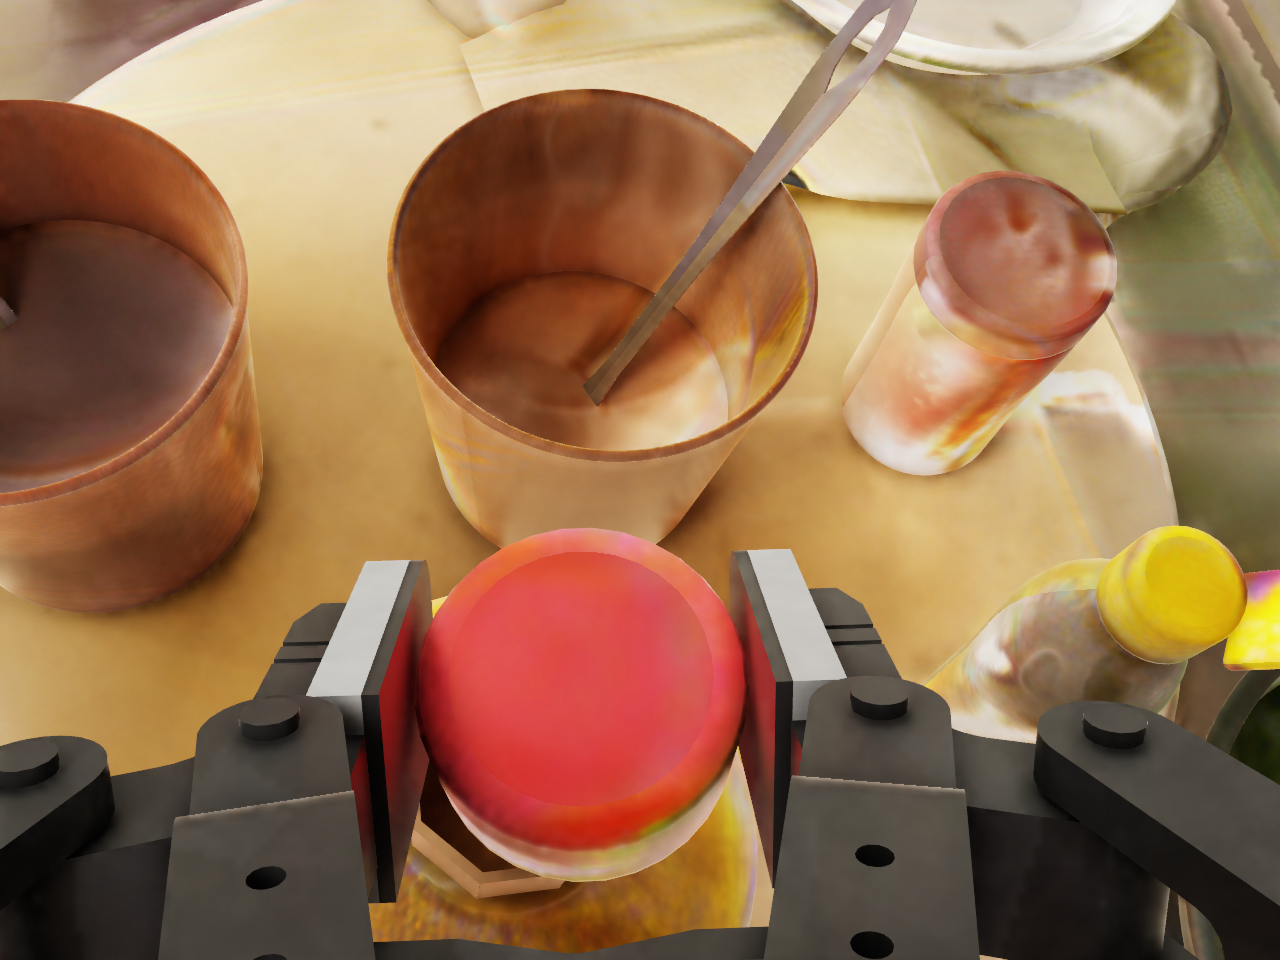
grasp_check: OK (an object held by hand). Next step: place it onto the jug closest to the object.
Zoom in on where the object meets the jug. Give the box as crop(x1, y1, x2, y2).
crop(270, 330, 900, 960)
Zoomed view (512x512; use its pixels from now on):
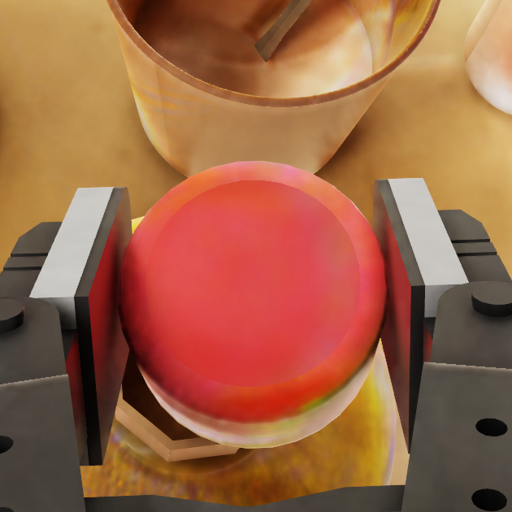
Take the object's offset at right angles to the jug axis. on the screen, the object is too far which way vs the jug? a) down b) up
b
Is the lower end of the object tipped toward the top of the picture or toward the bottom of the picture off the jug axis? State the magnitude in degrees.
Down, 2°
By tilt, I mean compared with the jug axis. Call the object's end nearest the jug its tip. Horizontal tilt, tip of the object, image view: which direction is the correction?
Left
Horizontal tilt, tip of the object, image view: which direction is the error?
Right
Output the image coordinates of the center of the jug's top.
(198, 358)
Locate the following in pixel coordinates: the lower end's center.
(256, 324)
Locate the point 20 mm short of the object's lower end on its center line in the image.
(253, 283)
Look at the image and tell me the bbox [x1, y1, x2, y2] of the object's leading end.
[134, 212, 376, 448]
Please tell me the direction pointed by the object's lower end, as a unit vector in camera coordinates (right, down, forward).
[-0.02, 0.44, 0.90]
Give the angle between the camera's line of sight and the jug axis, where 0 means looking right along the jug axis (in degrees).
12°
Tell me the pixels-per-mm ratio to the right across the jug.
6.1
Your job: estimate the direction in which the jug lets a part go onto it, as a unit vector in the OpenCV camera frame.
[-0.13, 0.40, 0.91]
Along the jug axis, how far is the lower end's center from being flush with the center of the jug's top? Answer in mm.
Hard to tell when looking along the axis: roughly 5 to 25 mm. A side view would help.
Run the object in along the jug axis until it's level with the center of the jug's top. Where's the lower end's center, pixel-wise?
(244, 354)
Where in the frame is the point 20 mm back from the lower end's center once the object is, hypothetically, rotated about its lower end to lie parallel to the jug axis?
(270, 289)
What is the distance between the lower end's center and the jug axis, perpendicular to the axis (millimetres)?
7.6 mm
